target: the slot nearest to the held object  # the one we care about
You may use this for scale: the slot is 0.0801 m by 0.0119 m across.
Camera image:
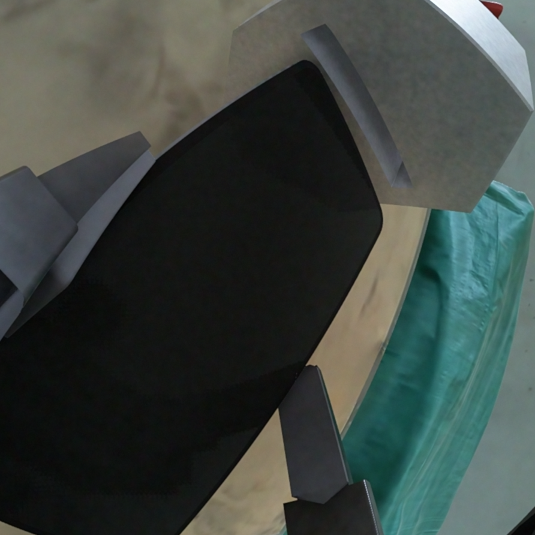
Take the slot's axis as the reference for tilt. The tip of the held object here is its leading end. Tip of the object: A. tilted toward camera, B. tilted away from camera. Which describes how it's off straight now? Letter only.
B
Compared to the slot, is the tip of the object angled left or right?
Right.
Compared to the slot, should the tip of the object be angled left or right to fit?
Left.
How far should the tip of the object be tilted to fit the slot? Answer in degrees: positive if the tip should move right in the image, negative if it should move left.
-5°
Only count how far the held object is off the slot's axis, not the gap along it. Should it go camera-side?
Yes.
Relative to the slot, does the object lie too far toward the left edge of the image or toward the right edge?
It lies too far toward the left edge.
